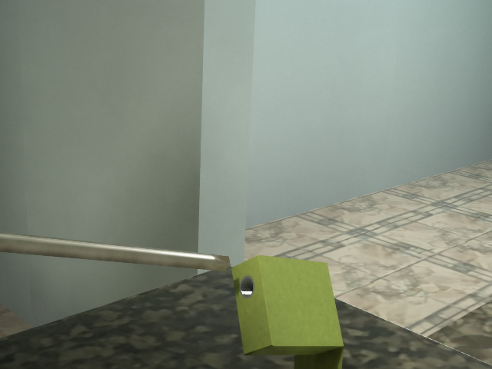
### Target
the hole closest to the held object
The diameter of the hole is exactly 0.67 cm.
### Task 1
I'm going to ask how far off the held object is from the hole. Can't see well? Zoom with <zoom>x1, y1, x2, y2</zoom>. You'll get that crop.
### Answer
<zoom>180, 220, 280, 320</zoom>
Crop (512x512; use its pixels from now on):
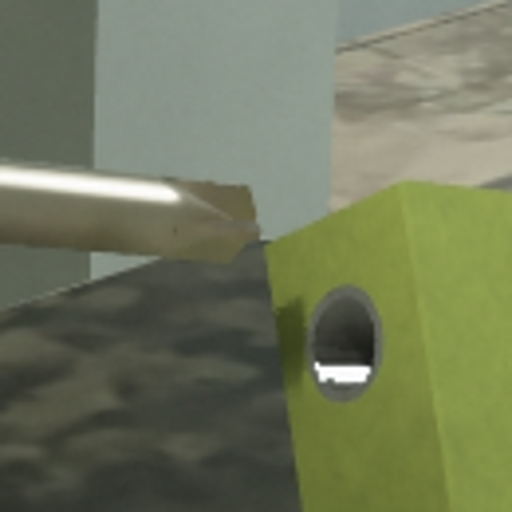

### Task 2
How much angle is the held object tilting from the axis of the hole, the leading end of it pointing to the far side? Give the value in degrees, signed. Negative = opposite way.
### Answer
+1

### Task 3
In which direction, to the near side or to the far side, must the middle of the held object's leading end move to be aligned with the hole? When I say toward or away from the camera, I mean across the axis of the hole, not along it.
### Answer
near side

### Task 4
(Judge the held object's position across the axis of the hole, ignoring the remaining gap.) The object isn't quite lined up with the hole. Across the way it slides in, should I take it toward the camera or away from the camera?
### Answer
toward

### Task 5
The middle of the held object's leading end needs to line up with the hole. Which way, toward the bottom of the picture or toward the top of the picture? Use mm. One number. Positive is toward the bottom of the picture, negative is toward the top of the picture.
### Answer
+7.8

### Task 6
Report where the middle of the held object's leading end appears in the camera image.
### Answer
(251, 225)

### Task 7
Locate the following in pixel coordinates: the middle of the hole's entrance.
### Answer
(344, 344)

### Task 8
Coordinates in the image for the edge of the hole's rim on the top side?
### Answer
(348, 296)

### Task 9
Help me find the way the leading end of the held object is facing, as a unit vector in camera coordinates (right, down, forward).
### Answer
[0.74, 0.15, 0.66]

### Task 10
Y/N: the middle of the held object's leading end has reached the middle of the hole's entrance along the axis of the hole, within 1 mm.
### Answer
no

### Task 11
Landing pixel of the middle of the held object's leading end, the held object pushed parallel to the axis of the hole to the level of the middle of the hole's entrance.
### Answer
(330, 233)
